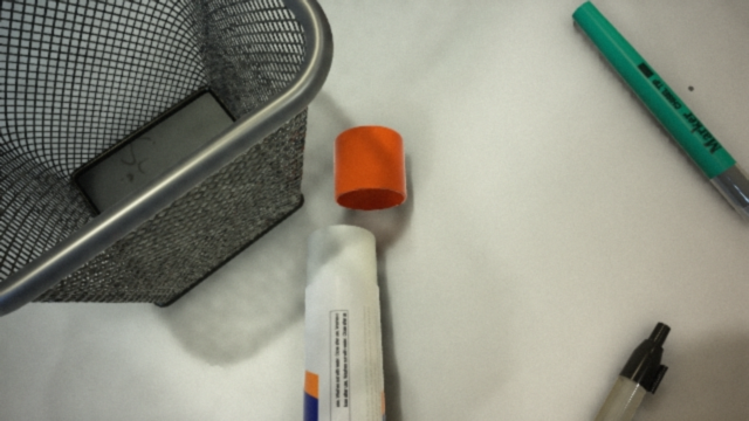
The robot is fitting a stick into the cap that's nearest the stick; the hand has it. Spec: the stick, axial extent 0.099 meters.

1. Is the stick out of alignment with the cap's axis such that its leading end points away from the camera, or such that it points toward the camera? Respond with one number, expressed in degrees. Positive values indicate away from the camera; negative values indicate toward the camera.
+12.3
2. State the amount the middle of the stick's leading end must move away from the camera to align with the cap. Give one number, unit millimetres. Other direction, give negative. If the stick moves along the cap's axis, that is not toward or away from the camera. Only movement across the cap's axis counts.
+1.1
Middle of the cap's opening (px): (370, 199)
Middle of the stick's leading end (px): (341, 240)
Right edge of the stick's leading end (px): (375, 239)
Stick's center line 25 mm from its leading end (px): (342, 305)
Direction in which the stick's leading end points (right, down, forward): [-0.04, -0.87, 0.49]
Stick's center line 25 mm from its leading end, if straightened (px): (342, 309)
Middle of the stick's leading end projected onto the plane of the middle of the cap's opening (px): (340, 199)
